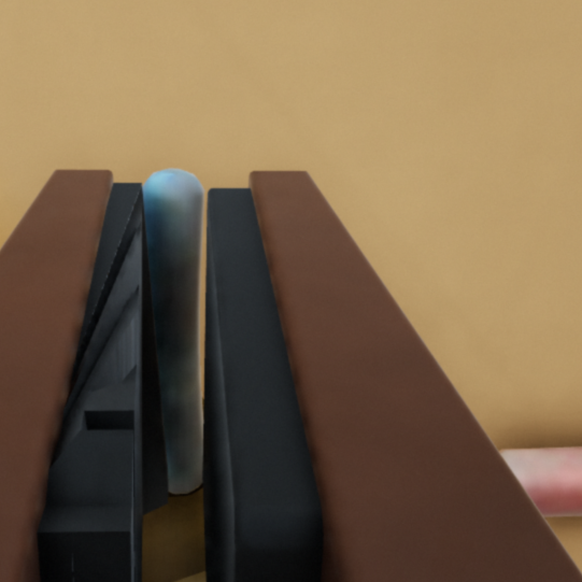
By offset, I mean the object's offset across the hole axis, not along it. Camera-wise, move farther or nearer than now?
Farther

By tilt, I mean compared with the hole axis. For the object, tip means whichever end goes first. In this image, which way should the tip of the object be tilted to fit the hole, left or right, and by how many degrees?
Right, 6 degrees

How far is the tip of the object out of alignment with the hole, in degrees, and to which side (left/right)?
6 degrees, left

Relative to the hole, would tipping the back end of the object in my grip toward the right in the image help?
No

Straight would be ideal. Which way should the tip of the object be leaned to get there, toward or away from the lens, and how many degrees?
Toward the lens, 2°

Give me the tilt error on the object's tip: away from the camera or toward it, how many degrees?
Away from the camera, 2°

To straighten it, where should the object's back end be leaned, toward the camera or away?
It should be leaned away from the camera.
